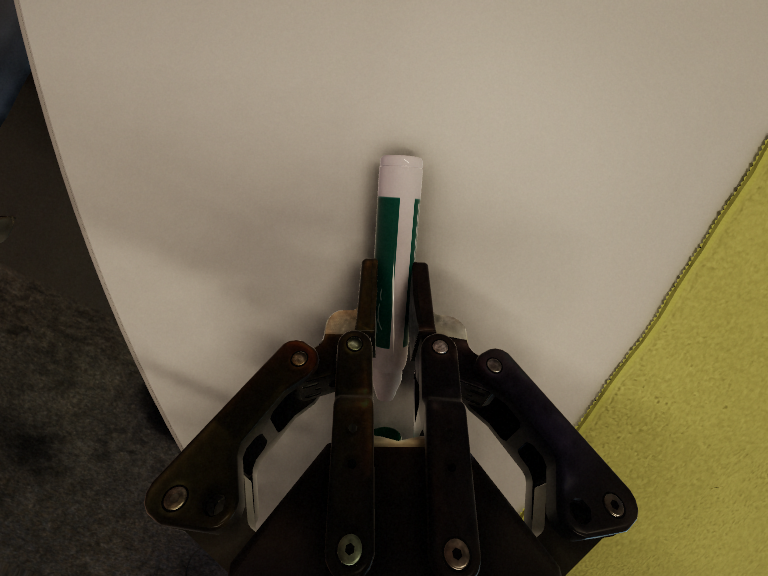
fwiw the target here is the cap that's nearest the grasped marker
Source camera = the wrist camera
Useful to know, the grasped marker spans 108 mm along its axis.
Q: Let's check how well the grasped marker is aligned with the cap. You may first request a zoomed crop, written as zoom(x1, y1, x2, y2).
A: zoom(290, 300, 460, 470)
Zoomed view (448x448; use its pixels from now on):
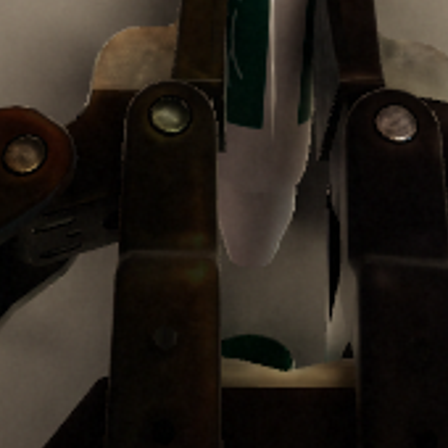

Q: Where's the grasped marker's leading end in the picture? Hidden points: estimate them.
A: [250, 255]

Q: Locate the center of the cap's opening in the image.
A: [249, 359]

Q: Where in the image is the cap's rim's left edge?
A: [209, 359]

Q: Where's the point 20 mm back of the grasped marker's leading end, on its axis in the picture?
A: [257, 153]

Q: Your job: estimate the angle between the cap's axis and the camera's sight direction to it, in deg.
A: 55

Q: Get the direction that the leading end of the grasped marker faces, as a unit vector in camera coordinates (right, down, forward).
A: [-0.06, 0.97, 0.24]

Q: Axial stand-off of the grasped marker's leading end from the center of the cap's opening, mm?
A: 20.2 mm

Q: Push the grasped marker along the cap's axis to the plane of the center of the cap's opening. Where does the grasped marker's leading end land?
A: [250, 354]

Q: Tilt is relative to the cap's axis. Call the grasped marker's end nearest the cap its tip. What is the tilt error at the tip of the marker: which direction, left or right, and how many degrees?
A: Left, 3°

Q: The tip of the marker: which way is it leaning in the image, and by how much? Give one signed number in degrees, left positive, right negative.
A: 3°

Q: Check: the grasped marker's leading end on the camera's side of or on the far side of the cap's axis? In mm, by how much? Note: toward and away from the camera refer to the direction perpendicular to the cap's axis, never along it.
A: 1.6 mm to the far side

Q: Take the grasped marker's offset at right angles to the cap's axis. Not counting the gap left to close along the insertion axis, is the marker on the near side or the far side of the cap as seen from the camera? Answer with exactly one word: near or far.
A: far

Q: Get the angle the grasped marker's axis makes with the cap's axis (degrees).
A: 3
